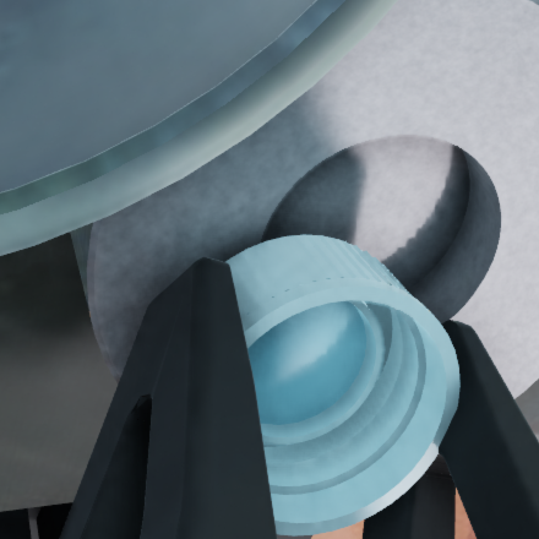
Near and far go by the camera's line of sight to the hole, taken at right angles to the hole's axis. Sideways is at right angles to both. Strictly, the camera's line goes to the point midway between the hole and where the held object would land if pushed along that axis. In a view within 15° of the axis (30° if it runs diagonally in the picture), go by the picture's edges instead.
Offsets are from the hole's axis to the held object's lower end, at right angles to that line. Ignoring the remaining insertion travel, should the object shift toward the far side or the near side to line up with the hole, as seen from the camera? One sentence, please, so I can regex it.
It should shift toward the near side.
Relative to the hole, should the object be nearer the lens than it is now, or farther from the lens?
Nearer
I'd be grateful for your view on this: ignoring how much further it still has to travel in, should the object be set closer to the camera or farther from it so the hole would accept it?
closer
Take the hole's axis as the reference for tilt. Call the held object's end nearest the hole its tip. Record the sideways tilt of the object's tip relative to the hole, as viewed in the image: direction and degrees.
Left, 5°
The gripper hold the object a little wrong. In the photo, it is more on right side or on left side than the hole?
Left side
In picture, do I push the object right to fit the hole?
Yes
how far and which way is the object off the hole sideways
16.0 mm left
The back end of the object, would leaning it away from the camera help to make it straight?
Yes
